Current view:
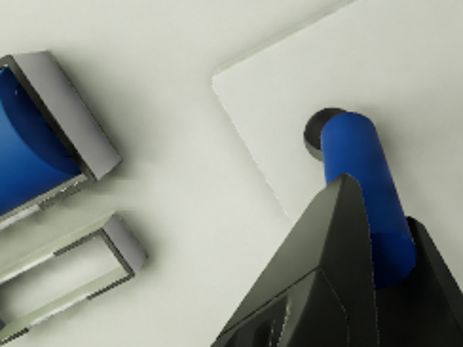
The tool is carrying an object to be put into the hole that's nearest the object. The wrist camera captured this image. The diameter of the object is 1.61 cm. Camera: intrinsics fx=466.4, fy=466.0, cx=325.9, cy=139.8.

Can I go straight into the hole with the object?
Not yet. Tilt the object's tail end 16 degrees up in the image, pivoting on its leading end. Shift the object 4.1 mm left and 0.8 mm down in the image. Then slide it straight in.
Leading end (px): [348, 136]
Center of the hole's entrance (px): [332, 136]
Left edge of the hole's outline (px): [303, 136]
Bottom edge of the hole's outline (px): [332, 163]
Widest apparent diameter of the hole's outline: 57 px
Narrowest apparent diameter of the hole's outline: 54 px
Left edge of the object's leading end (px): [320, 136]
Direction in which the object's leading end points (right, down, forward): [-0.07, -0.50, 0.86]
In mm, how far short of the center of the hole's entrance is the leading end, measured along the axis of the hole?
Hard to tell when looking along the axis: about 3 to 17 mm. A look from the side would settle it.
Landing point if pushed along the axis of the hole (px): [346, 132]
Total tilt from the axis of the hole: 17 degrees
